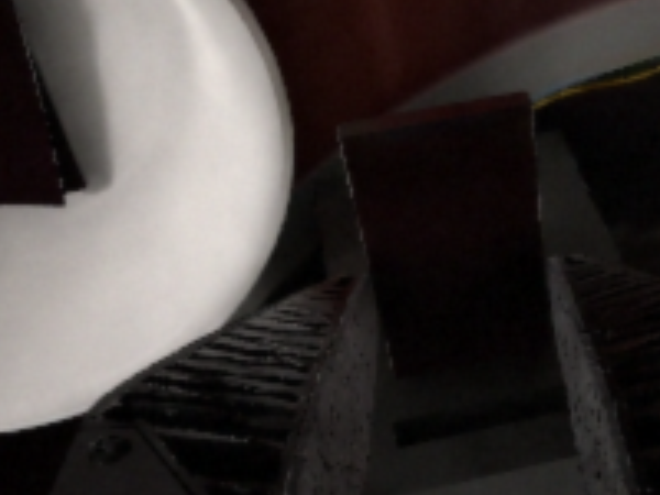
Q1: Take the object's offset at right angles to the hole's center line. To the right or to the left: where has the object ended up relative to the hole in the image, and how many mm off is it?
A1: To the left, 1 mm
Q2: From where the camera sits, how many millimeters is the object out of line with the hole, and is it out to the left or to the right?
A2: 1 mm, to the left
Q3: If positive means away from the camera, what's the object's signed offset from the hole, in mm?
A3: +9 mm
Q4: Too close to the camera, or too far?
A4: Too far.
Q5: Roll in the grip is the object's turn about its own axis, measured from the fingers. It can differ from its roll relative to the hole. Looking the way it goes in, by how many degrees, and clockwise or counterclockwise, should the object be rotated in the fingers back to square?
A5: It should be rotated 7° clockwise back to square.
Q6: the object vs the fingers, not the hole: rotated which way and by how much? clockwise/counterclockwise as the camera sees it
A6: counterclockwise, 7°
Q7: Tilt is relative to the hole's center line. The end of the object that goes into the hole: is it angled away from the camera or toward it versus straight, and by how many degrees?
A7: Away from the camera, 9°
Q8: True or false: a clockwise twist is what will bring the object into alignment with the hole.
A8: False
